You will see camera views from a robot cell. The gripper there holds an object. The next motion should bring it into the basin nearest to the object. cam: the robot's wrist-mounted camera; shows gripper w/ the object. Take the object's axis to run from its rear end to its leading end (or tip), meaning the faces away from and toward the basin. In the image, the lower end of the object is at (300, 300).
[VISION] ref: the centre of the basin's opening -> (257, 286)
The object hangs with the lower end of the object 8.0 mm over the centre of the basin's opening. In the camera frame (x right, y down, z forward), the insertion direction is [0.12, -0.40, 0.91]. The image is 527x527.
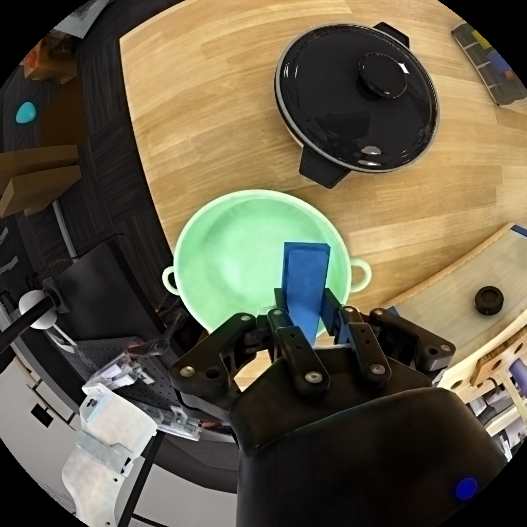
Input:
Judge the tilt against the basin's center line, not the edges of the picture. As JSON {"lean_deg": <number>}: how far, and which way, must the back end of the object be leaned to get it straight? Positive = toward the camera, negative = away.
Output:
{"lean_deg": -4}

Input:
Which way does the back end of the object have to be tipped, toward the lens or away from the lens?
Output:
Away from the lens

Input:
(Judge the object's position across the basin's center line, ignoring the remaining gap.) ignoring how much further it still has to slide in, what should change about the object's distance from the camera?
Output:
make it closer

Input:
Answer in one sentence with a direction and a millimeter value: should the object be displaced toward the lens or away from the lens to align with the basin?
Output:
It should be displaced 4 mm toward the lens.

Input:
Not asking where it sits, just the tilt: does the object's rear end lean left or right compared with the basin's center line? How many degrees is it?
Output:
Right, 7°

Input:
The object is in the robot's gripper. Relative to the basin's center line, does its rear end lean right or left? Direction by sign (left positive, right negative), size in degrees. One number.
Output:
-7
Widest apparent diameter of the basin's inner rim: 172 px
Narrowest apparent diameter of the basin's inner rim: 150 px
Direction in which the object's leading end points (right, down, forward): [-0.01, -0.36, 0.93]
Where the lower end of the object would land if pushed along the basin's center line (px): (299, 295)
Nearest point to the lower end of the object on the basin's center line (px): (256, 291)
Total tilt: 8°
